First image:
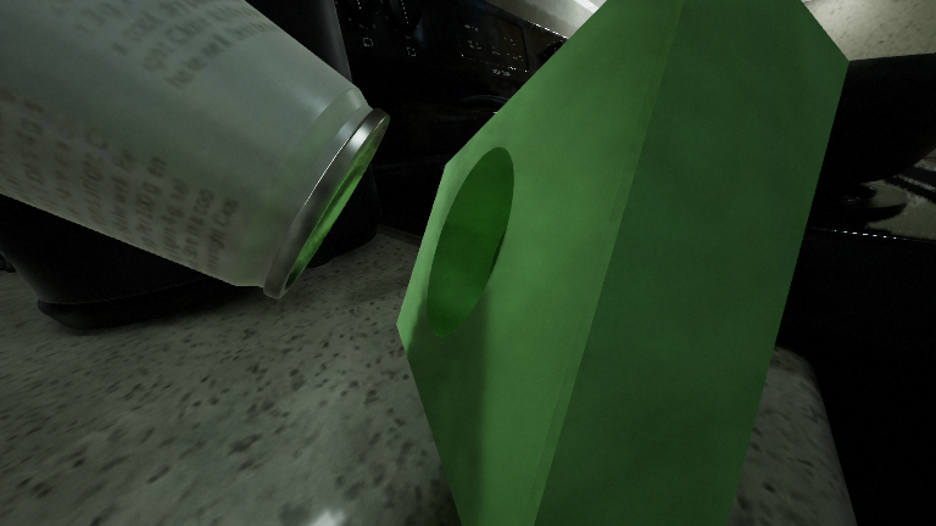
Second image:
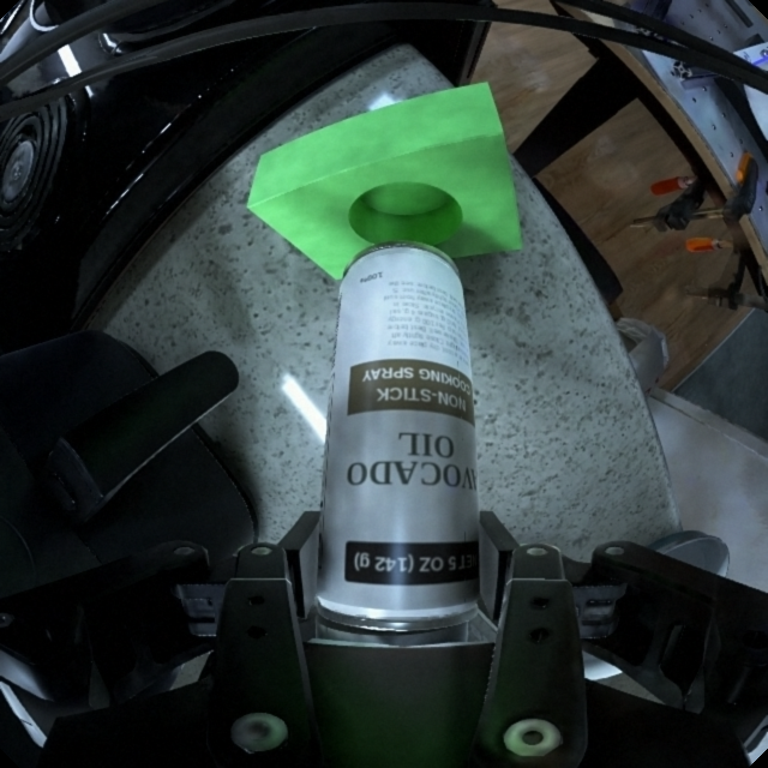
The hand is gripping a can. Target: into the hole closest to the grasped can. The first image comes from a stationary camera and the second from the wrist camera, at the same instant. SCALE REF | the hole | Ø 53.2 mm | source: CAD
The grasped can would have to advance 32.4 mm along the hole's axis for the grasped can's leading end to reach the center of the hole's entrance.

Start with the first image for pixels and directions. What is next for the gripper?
Swing the can's back end 13 deg toward the bottom of the picture and 3 deg away from the viewer, pivoting on its leading end. Move the can 2 mm toward the top of the picture and 3 mm toward the viewer. Then push it straight in.
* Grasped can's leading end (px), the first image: [338, 207]
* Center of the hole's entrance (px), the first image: [460, 241]
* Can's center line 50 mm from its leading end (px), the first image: [65, 52]
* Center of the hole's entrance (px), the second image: [405, 219]
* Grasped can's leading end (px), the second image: [401, 282]
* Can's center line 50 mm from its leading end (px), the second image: [401, 387]
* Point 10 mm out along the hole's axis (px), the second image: [405, 236]
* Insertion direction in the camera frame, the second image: [0.01, -0.98, 0.20]
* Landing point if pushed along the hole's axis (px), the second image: [400, 222]
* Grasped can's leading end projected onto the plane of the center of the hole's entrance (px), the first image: [455, 246]

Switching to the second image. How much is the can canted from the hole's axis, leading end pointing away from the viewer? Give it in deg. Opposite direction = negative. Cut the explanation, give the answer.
13
